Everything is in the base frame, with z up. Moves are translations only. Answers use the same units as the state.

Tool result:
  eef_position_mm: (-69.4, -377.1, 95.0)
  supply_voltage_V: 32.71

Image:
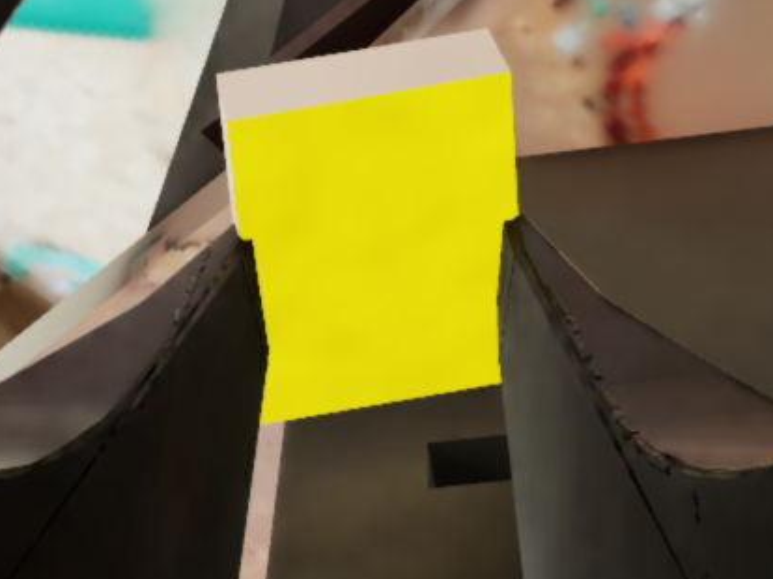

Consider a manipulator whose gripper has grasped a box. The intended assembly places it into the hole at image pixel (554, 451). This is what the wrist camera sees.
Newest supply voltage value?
32.71 V

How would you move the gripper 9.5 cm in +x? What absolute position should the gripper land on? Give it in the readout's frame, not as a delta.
(25.6, -377.1, 95.0)
